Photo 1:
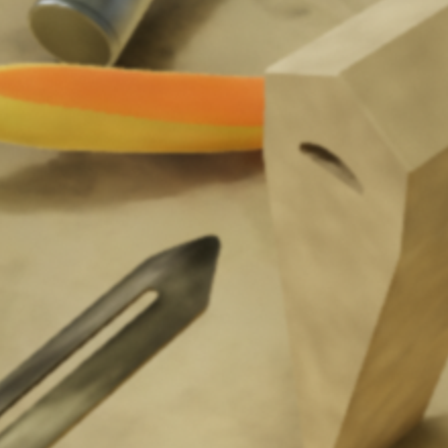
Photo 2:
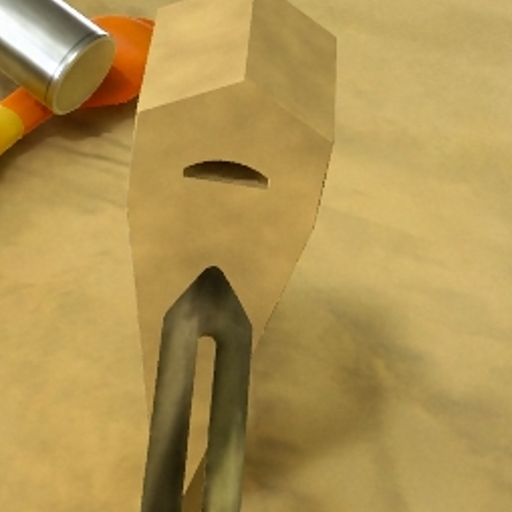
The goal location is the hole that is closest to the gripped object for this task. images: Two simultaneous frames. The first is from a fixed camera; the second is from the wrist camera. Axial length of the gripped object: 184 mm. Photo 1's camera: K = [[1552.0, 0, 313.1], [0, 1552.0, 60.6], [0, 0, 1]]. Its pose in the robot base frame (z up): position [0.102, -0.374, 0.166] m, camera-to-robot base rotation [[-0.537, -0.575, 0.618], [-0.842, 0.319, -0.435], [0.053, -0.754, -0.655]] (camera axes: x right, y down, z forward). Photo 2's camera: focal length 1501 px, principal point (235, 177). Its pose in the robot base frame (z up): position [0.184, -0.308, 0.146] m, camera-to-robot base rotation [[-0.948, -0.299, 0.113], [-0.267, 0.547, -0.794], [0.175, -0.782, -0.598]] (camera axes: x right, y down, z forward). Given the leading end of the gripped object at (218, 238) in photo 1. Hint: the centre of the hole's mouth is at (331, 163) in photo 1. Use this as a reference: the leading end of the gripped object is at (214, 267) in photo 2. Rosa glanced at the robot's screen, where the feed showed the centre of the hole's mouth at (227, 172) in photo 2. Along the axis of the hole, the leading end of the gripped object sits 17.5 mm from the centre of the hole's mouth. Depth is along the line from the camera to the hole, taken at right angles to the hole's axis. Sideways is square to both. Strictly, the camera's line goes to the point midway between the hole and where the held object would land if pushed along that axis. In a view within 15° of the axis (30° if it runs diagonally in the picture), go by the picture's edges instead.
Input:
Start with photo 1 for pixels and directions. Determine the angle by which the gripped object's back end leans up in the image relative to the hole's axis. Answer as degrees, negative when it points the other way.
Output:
-8
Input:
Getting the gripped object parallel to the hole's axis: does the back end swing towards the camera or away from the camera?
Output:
Towards
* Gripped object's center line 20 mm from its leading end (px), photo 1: (81, 359)
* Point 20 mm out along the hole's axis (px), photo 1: (202, 248)
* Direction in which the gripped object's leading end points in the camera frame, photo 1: [0.69, -0.59, 0.41]
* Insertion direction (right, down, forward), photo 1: [0.71, -0.43, 0.55]
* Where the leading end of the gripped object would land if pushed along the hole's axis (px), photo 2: (225, 173)
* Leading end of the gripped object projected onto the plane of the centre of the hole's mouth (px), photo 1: (330, 164)
